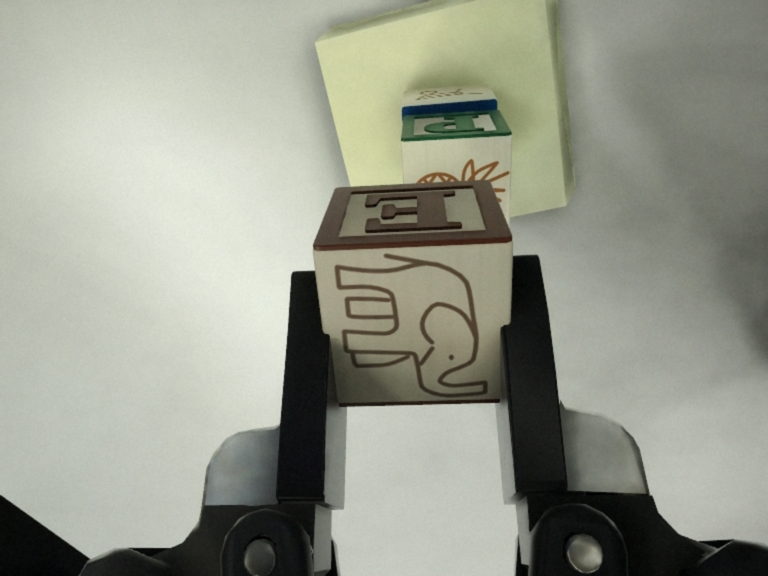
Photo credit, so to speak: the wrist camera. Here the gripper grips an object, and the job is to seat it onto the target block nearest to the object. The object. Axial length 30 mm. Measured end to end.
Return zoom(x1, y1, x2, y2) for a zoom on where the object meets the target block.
zoom(180, 20, 570, 410)
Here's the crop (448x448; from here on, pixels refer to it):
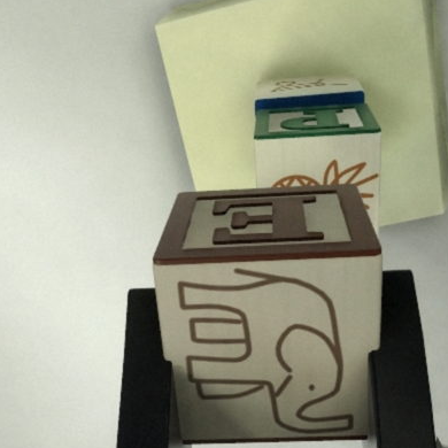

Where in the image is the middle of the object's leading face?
(270, 269)

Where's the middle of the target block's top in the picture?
(318, 194)

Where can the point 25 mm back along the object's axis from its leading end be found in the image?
(270, 339)

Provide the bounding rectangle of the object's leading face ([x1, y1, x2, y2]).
[177, 182, 356, 346]

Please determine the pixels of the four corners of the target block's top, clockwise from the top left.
(252, 135), (382, 128), (379, 248), (259, 254)

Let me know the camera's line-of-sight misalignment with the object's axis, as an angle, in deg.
23°

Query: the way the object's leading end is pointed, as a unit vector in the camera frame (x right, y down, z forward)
[0.04, -0.45, 0.89]

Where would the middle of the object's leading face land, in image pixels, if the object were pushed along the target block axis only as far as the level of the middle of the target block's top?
(271, 182)

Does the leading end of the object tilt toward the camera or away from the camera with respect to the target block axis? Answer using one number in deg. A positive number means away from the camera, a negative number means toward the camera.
1

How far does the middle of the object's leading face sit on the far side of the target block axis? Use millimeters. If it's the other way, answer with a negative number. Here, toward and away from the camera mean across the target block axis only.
-4.1

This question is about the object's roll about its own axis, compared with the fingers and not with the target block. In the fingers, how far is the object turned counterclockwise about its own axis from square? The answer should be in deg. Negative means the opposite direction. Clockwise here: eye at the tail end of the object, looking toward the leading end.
-1

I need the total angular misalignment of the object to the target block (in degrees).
1°
